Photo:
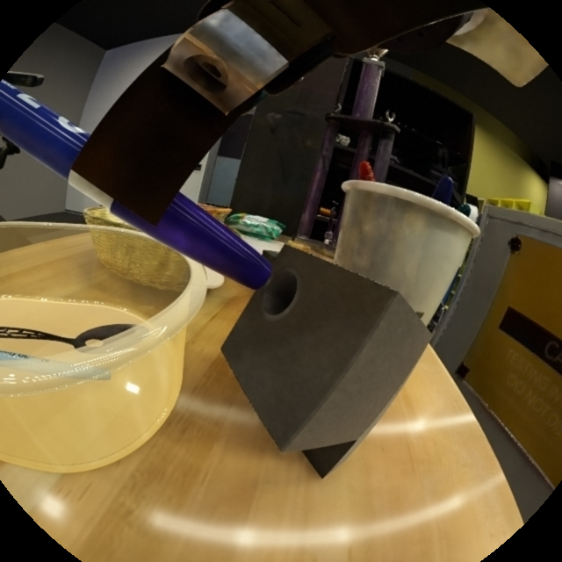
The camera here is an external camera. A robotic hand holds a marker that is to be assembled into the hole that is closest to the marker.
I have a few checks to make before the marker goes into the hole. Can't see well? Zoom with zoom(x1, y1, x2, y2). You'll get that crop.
zoom(130, 100, 390, 360)
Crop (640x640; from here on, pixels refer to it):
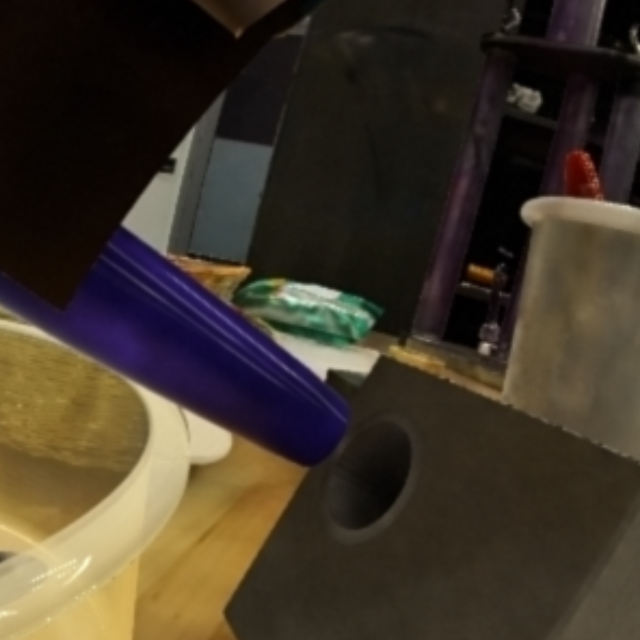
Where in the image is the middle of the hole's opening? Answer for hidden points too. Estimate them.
(367, 474)
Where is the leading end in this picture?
(320, 431)
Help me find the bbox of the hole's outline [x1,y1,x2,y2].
[327, 421, 411, 530]
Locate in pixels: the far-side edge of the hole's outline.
(338, 457)
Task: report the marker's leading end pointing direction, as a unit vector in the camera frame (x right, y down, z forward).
[0.66, 0.44, 0.61]
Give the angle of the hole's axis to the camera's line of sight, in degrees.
53
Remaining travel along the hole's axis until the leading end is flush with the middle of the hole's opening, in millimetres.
11.5 mm
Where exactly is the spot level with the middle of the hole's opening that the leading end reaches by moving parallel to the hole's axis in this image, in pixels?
(386, 469)
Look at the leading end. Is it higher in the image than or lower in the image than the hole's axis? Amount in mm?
1.8 mm higher
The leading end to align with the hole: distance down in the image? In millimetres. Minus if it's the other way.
1.8
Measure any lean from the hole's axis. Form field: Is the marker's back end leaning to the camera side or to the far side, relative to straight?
The back end leans 2° to the camera side.
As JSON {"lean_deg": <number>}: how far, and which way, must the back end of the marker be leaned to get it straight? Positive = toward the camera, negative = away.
{"lean_deg": -2}
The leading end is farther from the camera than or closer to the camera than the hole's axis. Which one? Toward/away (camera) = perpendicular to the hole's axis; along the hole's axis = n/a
closer
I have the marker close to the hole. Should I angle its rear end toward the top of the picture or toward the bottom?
Bottom
